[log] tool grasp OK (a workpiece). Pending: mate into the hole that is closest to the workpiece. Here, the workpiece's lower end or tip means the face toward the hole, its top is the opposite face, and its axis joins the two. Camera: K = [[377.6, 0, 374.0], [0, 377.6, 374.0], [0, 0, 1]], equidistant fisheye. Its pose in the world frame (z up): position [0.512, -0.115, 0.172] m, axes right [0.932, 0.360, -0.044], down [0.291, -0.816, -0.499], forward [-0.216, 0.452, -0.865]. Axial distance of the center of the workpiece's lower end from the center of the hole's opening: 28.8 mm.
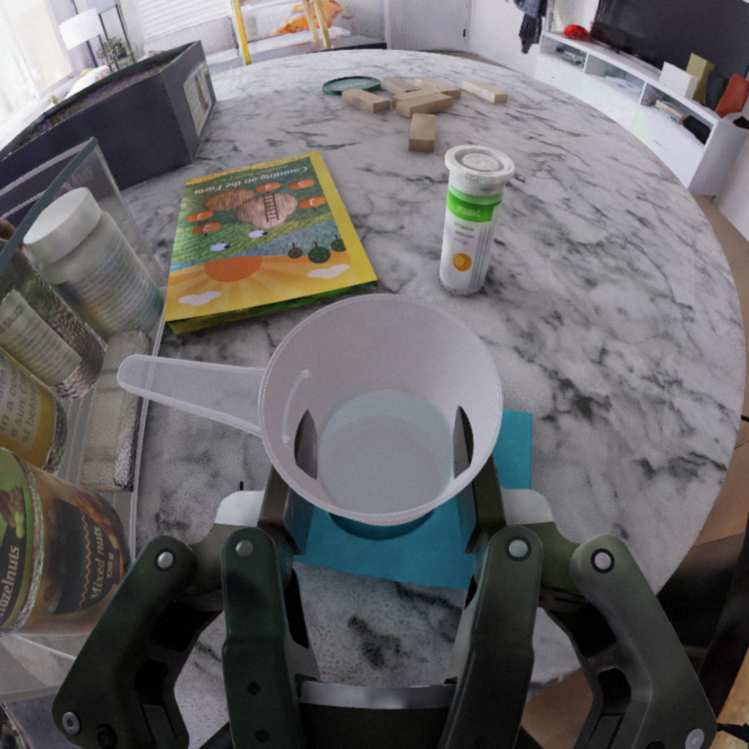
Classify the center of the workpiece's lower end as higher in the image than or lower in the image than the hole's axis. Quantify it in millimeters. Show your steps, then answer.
Lower end at (385, 452), hole at (379, 475)
Gap along the axis ≈ 28.8 mm
Pushed straight in, it lands at (387, 476)
Its miss has a component of 1.5 px down in the image
Scale that way ≈ 2.56 px/mm
Offset = 1.5 / 2.56 = 0.6 mm
Final answer: lower, 0.6 mm

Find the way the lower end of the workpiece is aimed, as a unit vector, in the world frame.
[-0.02, 0.08, -1.00]

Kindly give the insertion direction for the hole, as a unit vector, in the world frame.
[0.00, 0.00, -1.00]

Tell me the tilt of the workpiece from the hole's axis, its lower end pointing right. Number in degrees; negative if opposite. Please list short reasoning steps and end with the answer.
Lower end at (385, 452)
30 mm back along its center line: (381, 422)
If it were straight, that would be at (383, 412)
The difference has a component of 1.7 px left
At about 4.38 px/mm, that's 1.7 / 4.38 = 0.4 mm
Its top leans asin(0.4 / 30) = 1° that way, so its lower end points right
Final answer: +1

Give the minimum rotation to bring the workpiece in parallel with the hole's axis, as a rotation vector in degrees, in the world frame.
[-5, -1, 0]

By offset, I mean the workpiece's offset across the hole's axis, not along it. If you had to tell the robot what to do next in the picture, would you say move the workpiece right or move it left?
I'd say move it left.

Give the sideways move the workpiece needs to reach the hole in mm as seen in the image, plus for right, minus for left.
-2.7 mm

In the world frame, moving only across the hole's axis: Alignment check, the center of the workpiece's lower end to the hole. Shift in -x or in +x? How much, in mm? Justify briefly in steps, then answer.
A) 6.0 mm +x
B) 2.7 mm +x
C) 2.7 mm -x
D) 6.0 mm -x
Move right ≈ -2.7 mm, along [0.93, 0.36, 0.00]
Move down in the image ≈ -0.6 mm, along [0.36, -0.93, 0.00]
x: -2.7 × 0.93 + -0.6 × 0.36 = -2.7 mm
Final answer: C

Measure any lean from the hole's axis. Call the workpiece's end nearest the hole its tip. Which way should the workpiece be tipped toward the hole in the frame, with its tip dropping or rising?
dropping

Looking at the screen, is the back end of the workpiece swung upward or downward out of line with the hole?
downward

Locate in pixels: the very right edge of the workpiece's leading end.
(458, 450)

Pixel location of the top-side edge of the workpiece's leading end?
(384, 385)

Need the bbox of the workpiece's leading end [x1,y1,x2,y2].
[313, 386, 458, 525]

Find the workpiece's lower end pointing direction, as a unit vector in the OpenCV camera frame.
[0.06, 0.42, 0.90]

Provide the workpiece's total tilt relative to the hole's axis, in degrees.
5°
